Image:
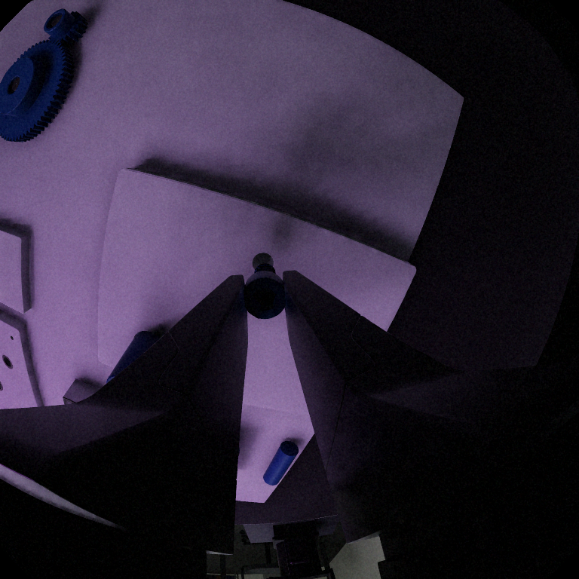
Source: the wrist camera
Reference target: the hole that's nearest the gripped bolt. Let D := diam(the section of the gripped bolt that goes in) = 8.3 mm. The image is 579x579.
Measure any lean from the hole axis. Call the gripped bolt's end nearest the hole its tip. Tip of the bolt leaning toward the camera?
No
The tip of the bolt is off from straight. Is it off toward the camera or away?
away
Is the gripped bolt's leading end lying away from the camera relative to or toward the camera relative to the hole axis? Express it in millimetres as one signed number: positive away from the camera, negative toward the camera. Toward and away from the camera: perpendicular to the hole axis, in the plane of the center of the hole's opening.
0.6
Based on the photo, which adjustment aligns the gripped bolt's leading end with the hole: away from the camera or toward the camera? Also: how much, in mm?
Toward, 0.6 mm
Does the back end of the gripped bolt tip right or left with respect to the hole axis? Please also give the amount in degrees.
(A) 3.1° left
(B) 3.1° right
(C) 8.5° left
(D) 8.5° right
A
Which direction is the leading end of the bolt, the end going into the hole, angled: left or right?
right
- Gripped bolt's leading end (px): (265, 273)
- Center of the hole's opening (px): (263, 263)
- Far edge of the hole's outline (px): (264, 272)
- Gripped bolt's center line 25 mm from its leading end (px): (263, 294)
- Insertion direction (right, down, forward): [-0.13, -0.36, 0.92]
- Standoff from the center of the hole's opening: 12.9 mm
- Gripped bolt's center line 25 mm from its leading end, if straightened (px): (269, 298)
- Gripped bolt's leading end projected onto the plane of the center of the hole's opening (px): (263, 264)
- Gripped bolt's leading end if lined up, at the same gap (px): (264, 271)
